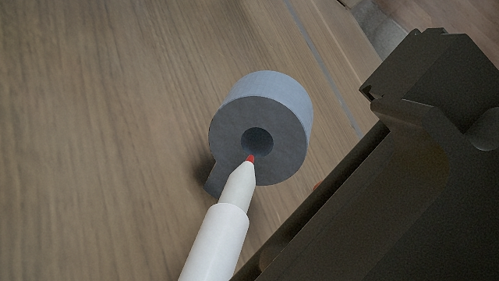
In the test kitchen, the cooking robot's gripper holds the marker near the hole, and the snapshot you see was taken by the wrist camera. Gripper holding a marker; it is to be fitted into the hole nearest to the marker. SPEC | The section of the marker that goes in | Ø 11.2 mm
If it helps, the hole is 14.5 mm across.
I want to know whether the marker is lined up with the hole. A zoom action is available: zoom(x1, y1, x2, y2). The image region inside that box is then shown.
zoom(200, 100, 310, 210)
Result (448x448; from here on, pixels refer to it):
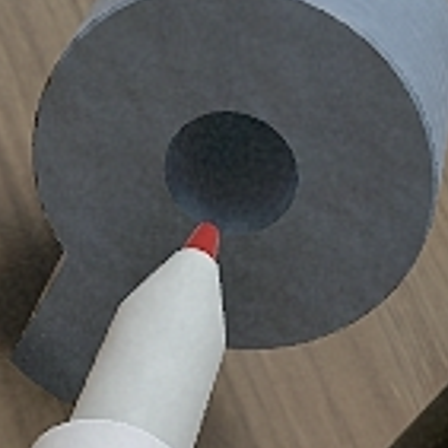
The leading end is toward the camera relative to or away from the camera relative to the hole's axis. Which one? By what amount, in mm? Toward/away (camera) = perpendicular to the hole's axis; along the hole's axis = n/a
0 mm
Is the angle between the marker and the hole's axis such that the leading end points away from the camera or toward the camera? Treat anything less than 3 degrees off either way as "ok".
toward
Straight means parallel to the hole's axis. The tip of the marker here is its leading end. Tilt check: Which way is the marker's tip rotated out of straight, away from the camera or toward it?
The tip is rotated 11° toward the camera.
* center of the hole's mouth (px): (230, 173)
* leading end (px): (209, 226)
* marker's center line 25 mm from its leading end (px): (149, 386)
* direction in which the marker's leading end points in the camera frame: [0.23, -0.57, 0.79]
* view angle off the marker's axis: 39 degrees
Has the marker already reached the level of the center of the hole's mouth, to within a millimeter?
no
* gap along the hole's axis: 12 mm
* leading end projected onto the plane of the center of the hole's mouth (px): (229, 175)
